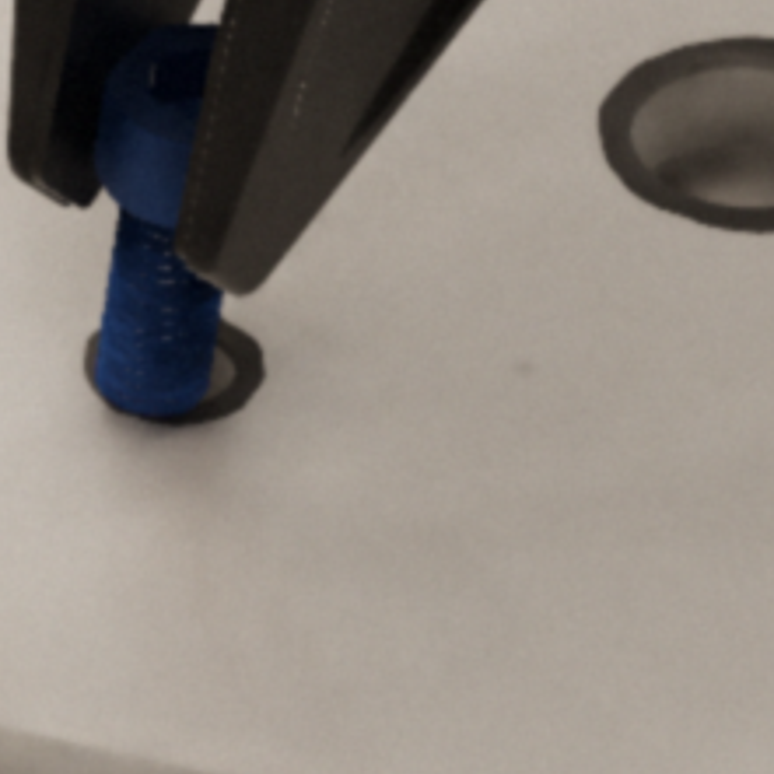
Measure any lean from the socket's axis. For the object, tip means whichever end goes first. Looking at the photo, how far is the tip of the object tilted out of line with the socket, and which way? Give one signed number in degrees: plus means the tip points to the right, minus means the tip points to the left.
-6°

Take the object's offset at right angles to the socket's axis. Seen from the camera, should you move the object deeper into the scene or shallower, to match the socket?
Deeper

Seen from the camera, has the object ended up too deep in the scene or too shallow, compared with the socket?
Too shallow

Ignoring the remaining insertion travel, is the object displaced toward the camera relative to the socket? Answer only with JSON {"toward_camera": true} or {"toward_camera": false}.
{"toward_camera": true}

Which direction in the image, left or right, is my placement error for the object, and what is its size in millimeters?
Left, 2 mm

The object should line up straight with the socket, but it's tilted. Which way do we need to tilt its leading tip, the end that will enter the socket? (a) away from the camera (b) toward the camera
b
